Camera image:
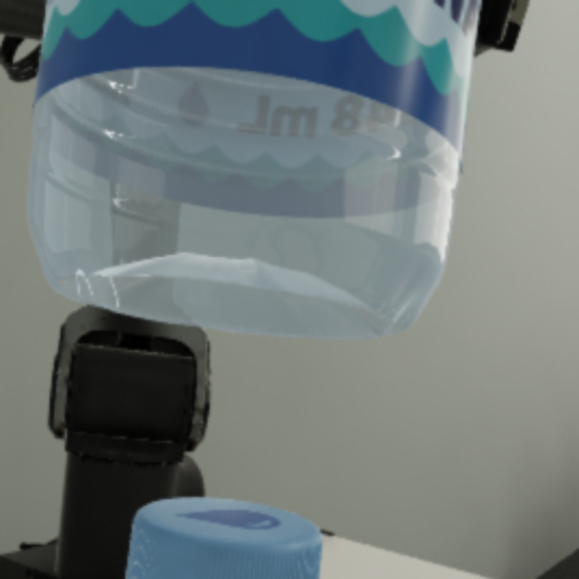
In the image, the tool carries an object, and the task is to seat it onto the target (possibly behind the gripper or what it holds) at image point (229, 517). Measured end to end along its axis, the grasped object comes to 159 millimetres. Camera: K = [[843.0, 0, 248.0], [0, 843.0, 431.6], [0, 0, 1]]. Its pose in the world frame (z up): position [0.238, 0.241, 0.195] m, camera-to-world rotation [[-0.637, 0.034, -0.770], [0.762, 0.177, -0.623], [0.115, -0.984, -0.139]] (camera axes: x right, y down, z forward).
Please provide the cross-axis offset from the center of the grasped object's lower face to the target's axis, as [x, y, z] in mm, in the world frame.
[-3.9, 1.8, 0.0]
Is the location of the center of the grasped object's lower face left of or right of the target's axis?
left
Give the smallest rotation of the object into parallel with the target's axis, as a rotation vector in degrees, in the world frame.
[-5, 6, 0]
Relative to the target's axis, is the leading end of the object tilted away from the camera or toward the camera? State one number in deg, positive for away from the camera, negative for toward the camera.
-8
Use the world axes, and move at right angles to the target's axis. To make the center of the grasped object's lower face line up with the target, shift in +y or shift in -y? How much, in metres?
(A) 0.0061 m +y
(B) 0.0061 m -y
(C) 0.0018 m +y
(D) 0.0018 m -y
C
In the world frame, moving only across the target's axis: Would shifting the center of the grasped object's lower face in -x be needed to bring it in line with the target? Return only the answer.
yes
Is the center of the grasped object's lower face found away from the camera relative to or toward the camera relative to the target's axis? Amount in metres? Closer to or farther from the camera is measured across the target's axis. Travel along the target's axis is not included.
toward, 0.0018 m
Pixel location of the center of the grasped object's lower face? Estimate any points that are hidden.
x=228, y=312
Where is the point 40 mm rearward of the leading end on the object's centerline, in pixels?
x=259, y=56
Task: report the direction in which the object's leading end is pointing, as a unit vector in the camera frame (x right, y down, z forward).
[-0.12, 0.99, 0.01]
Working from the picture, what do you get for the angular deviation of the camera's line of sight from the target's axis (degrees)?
76°
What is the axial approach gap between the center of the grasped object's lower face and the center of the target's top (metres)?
0.0328 m
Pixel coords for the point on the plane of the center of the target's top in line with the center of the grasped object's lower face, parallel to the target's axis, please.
x=205, y=517
